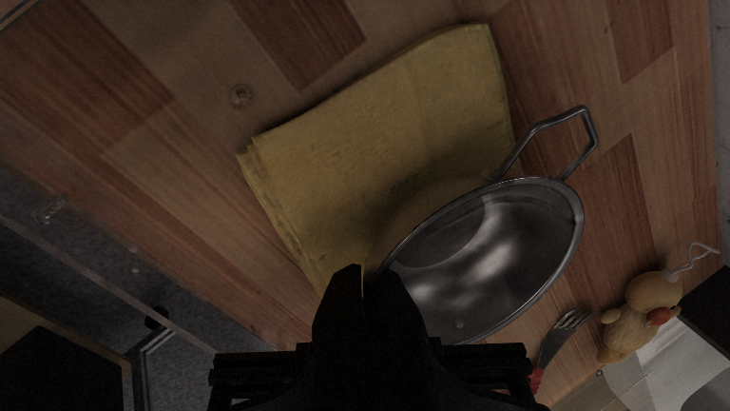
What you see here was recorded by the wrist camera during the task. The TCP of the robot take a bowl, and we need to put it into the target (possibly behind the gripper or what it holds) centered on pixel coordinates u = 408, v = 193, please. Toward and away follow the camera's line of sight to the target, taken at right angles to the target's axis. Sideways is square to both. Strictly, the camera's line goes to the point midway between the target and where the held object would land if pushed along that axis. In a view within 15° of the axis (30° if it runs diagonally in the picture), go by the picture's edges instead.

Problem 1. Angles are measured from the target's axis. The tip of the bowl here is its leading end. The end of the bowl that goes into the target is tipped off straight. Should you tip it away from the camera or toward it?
away
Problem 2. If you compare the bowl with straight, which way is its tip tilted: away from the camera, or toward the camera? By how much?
Toward the camera, 7 degrees
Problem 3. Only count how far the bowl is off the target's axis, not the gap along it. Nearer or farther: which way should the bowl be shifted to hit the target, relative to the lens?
Nearer
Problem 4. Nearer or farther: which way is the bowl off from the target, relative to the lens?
Farther
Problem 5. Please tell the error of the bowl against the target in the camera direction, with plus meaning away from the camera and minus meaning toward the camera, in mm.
+21.7 mm
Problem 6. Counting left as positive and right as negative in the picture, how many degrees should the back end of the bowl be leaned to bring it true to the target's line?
-5°
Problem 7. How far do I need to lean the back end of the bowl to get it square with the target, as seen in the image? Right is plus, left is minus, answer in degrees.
5°
